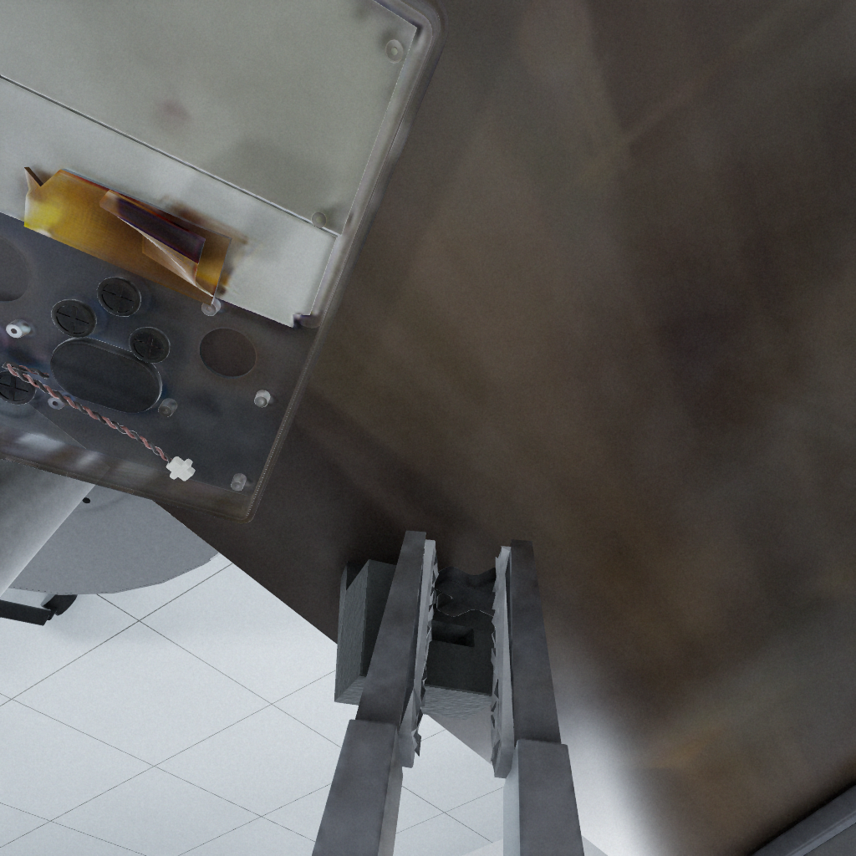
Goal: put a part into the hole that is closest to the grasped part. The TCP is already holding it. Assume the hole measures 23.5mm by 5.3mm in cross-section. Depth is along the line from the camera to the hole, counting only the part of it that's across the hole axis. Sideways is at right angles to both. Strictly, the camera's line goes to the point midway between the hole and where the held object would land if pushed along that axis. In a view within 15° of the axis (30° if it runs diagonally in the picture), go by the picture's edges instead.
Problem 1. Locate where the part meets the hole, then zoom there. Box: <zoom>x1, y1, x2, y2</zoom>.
<zoom>370, 500, 550, 680</zoom>
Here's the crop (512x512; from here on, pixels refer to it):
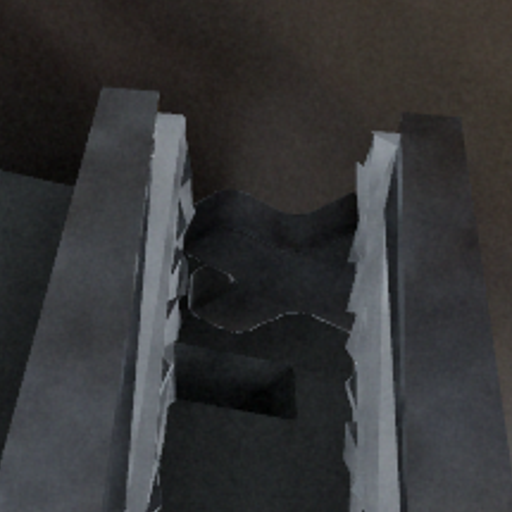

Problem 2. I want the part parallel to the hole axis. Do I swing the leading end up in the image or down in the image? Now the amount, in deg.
13° down

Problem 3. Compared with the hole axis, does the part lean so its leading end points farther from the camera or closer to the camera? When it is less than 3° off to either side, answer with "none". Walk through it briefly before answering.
Leading end at (210, 305)
10 mm back along its center line: (290, 267)
If it were straight, that would be at (263, 254)
The difference has a component of 14.4 px farther from the camera
At about 9.19 px/mm, that's 14.4 / 9.19 = 1.6 mm
Its back end leans asin(1.6 / 10) = 9° that way, so its leading end points closer to the camera
So: Closer

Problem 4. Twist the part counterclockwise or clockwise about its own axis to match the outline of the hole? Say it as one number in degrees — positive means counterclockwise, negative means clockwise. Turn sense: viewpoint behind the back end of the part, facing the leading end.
+3

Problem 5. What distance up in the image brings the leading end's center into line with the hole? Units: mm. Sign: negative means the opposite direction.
-2.5
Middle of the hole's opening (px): (183, 371)
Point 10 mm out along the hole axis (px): (232, 325)
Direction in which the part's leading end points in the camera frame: [-0.66, 0.51, 0.55]
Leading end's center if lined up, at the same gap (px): (229, 328)
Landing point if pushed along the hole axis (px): (165, 349)
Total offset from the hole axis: 2.5 mm
